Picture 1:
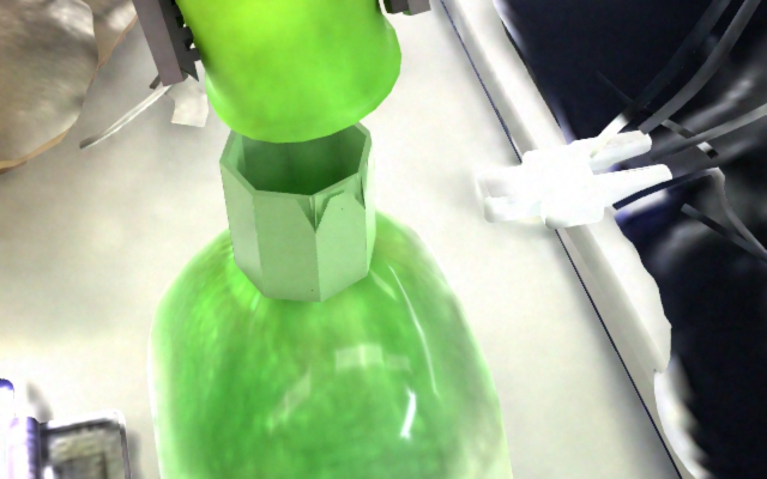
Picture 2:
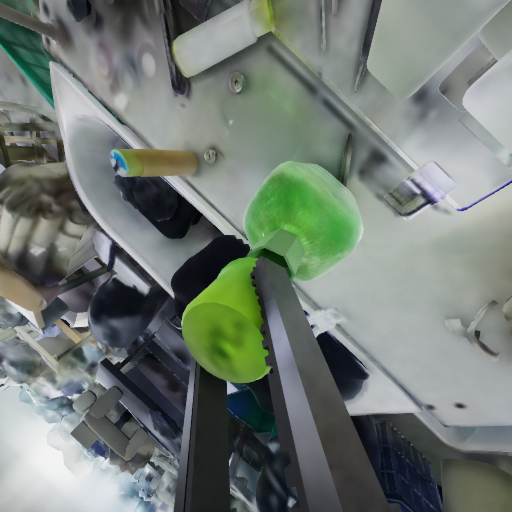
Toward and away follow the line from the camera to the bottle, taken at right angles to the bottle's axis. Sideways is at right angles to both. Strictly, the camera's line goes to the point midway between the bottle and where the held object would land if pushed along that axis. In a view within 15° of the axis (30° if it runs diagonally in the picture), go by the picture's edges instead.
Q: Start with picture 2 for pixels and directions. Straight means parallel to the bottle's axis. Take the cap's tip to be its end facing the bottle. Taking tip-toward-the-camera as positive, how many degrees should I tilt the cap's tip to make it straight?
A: 9 degrees

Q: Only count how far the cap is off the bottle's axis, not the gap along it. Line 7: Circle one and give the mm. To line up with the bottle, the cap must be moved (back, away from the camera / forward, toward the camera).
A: Forward, toward the camera, 2.9 mm
